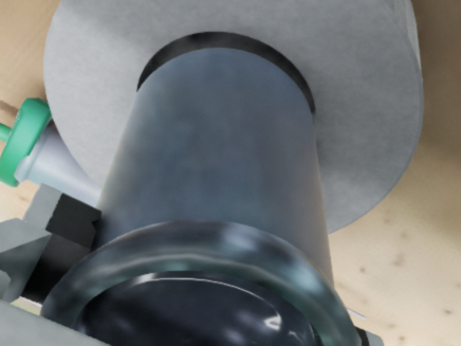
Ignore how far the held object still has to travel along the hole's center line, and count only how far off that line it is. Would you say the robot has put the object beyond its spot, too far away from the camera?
Yes
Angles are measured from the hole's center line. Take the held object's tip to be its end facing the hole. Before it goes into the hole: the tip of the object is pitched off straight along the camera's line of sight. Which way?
Away from the lens
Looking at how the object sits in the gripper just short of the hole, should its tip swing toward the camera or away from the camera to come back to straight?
Its tip should swing 7° toward the camera.
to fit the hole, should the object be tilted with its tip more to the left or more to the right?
right
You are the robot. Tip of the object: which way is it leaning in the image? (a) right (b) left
b
